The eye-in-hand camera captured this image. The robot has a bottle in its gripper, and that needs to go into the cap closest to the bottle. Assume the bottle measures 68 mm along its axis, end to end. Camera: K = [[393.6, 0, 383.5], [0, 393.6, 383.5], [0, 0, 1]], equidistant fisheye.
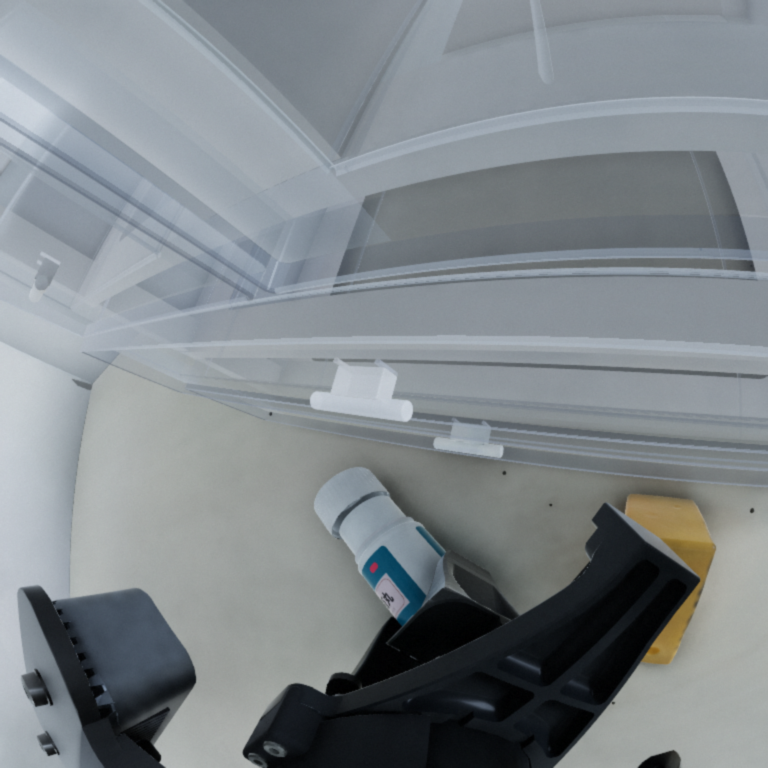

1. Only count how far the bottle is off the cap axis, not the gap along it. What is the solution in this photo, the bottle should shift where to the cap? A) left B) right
A
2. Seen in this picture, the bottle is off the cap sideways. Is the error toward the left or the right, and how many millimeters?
Toward the right, 1 mm
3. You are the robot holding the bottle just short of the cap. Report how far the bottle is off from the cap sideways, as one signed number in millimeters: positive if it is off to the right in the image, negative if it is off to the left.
+1 mm
